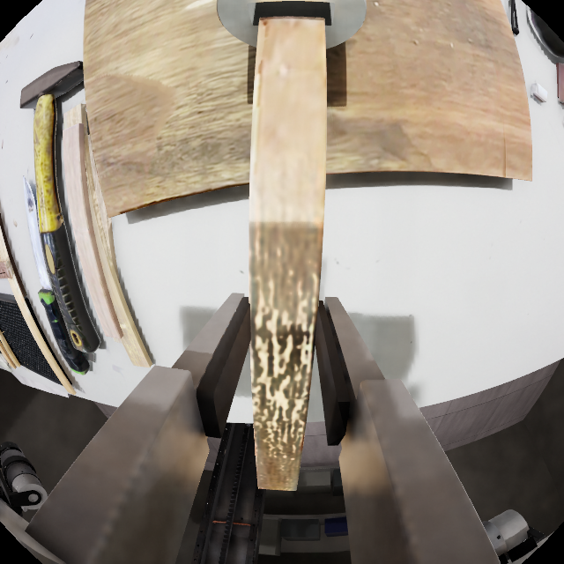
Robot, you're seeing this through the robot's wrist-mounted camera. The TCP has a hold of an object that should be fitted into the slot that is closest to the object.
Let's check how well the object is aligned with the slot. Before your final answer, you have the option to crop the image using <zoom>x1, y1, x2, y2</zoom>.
<zoom>150, 0, 410, 260</zoom>
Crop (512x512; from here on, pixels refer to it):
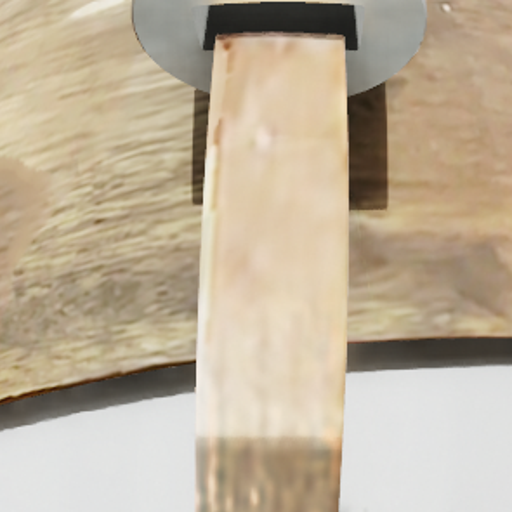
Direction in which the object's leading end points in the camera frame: [0.03, -0.96, -0.28]
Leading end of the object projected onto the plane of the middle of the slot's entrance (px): (280, 39)
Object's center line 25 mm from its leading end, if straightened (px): (277, 145)

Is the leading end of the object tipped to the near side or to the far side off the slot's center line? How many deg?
6° to the near side

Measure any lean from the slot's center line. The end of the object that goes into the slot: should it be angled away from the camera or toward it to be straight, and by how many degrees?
Away from the camera, 6°
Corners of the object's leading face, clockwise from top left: (215, 33), (344, 34), (341, 53), (219, 51)
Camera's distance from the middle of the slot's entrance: 9.5 cm
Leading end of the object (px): (280, 41)

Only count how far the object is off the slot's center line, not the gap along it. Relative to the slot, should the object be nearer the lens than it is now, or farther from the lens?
Nearer
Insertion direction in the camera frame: [0.03, -0.98, -0.18]
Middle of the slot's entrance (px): (278, 25)
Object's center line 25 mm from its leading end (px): (277, 153)
